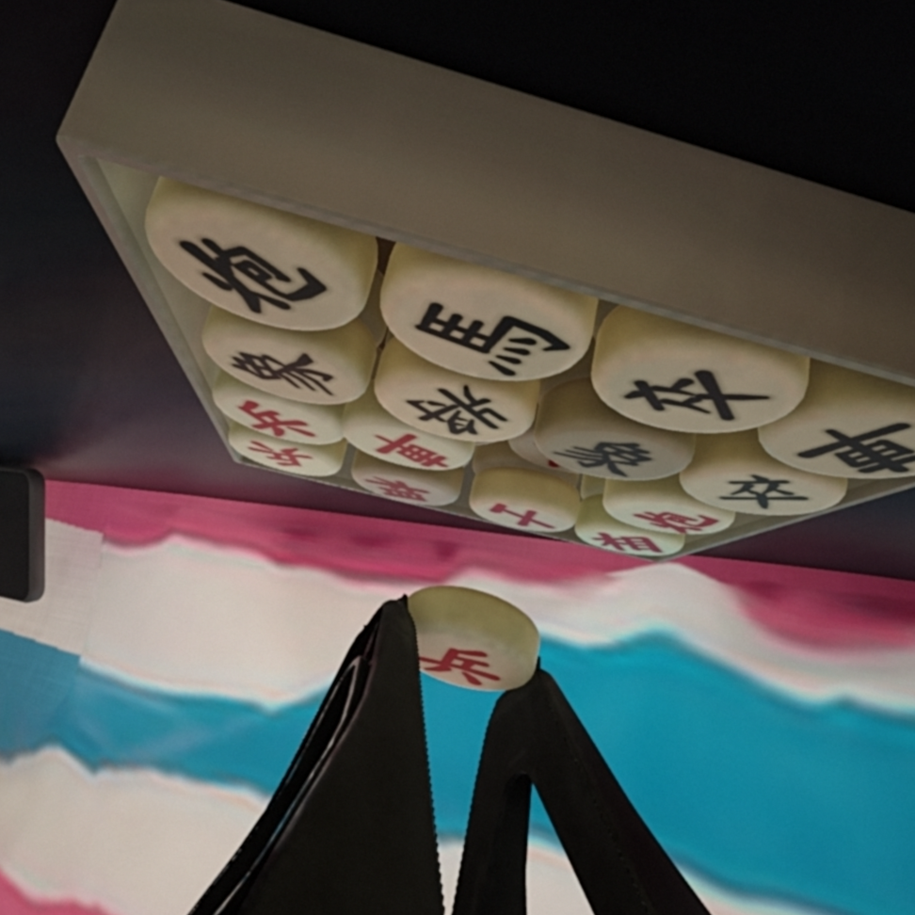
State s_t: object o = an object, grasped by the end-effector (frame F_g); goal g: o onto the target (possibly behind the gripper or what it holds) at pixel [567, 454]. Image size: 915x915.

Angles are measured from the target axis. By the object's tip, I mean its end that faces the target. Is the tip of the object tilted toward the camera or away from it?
away
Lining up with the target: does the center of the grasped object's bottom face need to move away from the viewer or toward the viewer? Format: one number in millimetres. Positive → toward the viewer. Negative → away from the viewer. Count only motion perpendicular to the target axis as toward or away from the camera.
-7.4
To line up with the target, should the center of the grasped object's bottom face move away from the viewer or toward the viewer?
away
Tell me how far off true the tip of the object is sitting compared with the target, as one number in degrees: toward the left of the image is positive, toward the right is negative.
-3°
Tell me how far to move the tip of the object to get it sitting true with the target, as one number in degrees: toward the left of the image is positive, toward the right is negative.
3°
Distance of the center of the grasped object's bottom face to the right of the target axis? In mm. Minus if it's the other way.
-12.8
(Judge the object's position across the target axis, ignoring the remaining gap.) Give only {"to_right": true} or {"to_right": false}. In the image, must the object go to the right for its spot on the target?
{"to_right": true}
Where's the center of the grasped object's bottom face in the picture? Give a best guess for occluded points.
(472, 618)
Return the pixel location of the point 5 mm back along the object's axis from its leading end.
(466, 642)
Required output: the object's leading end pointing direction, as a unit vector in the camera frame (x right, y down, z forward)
[0.25, -0.77, 0.59]
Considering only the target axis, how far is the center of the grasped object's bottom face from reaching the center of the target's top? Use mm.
38.1 mm
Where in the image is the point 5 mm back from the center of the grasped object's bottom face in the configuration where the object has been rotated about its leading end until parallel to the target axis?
(467, 644)
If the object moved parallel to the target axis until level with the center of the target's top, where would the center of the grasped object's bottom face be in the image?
(508, 432)
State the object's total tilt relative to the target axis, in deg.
21
